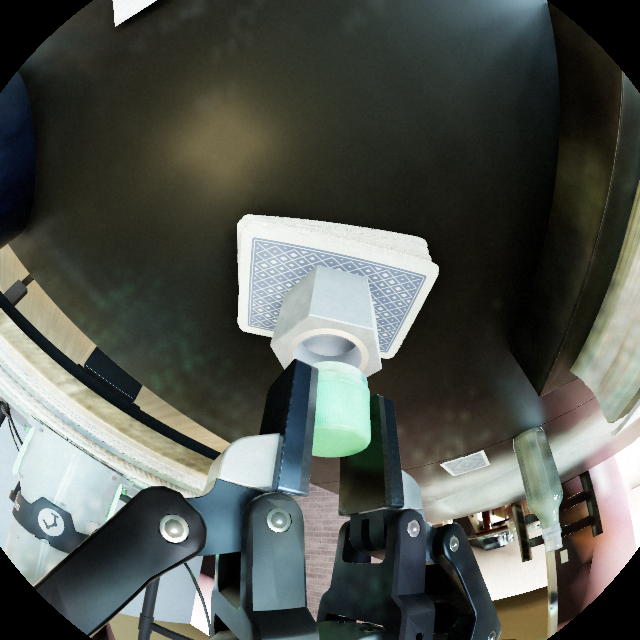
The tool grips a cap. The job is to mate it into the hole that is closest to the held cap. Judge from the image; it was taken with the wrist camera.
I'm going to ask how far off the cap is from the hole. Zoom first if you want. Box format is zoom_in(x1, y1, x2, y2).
zoom_in(240, 250, 470, 480)
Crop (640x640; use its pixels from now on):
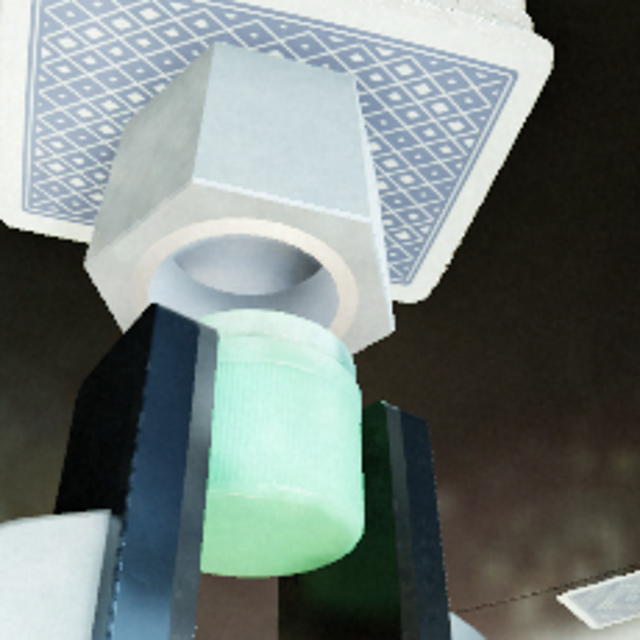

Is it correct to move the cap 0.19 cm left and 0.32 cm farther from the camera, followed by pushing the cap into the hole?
Yes. It's already straight, so go ahead.

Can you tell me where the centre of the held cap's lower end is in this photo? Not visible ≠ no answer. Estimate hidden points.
[253, 373]

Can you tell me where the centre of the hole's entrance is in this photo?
[243, 303]

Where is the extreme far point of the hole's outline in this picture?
[240, 360]

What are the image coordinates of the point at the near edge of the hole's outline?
[247, 233]

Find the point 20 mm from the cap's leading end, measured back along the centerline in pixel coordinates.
[246, 520]

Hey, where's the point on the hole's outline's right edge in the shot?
[338, 308]

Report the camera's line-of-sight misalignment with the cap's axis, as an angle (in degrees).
54.1°

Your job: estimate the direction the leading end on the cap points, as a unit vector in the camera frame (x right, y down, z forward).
[0.06, -0.65, 0.76]

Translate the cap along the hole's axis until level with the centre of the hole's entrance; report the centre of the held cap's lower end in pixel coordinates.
[258, 288]

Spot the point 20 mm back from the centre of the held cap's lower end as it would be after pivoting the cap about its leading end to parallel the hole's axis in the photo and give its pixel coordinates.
[244, 520]
